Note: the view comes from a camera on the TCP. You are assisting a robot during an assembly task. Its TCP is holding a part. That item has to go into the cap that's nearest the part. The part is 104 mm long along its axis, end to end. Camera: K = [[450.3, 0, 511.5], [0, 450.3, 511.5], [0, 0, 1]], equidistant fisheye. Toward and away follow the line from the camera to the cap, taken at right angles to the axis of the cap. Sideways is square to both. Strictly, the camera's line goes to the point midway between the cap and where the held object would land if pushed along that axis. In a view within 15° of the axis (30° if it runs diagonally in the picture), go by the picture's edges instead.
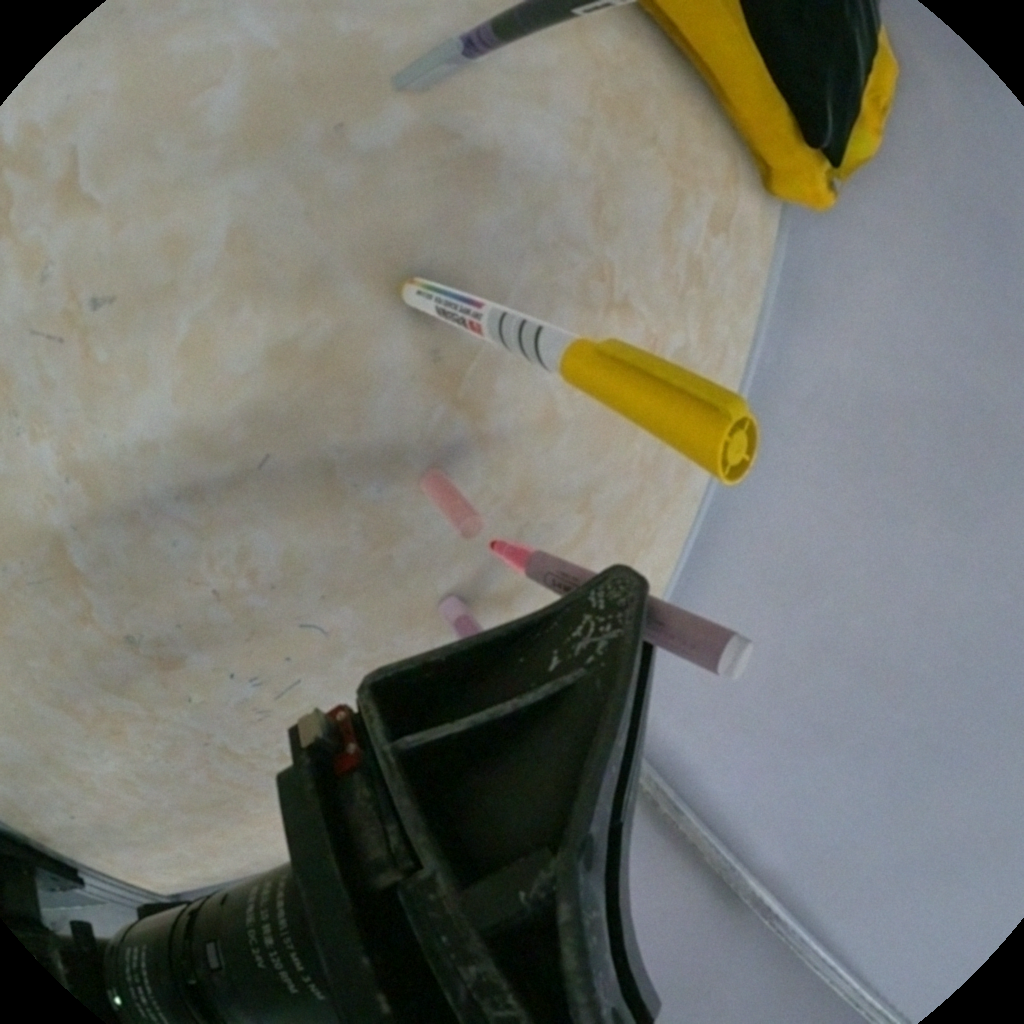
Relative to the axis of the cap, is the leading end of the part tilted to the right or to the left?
left
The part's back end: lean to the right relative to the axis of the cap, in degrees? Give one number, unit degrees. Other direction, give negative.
15
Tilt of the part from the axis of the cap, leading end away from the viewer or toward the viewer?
away
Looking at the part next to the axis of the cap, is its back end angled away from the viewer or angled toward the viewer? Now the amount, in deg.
toward, 11°
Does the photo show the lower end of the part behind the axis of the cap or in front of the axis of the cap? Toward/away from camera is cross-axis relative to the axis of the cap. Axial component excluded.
in front
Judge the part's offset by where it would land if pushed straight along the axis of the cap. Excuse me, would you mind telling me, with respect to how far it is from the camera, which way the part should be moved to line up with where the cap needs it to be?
Farther from the camera
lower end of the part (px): (490, 543)
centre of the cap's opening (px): (472, 527)
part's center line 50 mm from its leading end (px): (587, 589)
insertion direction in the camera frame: [-0.53, -0.54, 0.65]
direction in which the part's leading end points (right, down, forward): [-0.63, -0.24, 0.74]
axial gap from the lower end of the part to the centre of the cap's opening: 15.9 mm
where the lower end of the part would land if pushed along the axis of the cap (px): (471, 520)
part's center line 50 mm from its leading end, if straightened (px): (569, 631)
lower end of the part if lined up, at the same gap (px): (491, 550)
